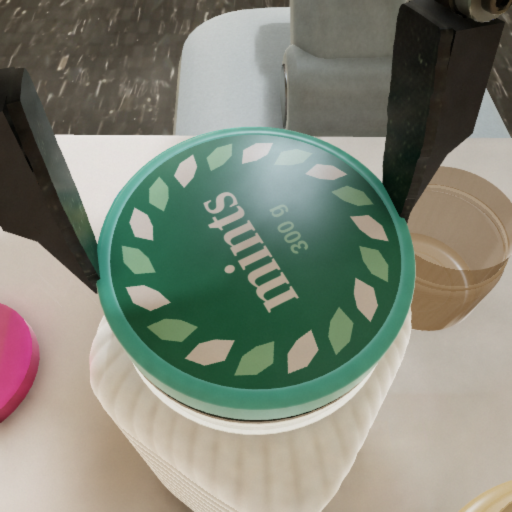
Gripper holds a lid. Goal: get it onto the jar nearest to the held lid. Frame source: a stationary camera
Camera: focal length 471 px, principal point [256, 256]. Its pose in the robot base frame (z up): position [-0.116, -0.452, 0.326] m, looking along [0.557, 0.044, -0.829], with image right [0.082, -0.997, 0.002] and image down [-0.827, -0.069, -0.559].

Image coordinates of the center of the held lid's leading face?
[255, 265]
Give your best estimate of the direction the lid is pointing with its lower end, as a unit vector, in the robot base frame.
[0.09, 0.02, -1.00]
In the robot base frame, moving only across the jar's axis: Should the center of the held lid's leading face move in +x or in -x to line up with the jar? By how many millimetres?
-x, 1.2 mm
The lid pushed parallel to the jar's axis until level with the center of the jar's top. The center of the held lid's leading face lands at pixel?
[255, 275]
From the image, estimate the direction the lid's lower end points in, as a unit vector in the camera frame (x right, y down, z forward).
[-0.02, 0.48, 0.88]
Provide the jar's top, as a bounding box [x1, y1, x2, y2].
[114, 175, 397, 422]
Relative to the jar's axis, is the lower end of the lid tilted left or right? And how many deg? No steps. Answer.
Left, 1°
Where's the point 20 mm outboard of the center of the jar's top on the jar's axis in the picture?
[255, 240]
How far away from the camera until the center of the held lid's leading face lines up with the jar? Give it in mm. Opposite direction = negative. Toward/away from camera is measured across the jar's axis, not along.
-1.2
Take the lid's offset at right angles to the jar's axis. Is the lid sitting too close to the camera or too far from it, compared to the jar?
Too far
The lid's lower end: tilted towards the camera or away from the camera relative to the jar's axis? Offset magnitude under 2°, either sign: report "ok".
Away
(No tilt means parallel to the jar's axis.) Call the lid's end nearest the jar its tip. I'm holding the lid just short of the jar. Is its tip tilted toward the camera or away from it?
Away from the camera.
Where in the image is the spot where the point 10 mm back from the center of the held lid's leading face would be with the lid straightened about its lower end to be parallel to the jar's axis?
[255, 245]
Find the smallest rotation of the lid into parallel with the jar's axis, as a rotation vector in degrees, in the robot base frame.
[-1, 5, 0]
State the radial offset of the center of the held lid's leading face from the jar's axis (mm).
1.2 mm
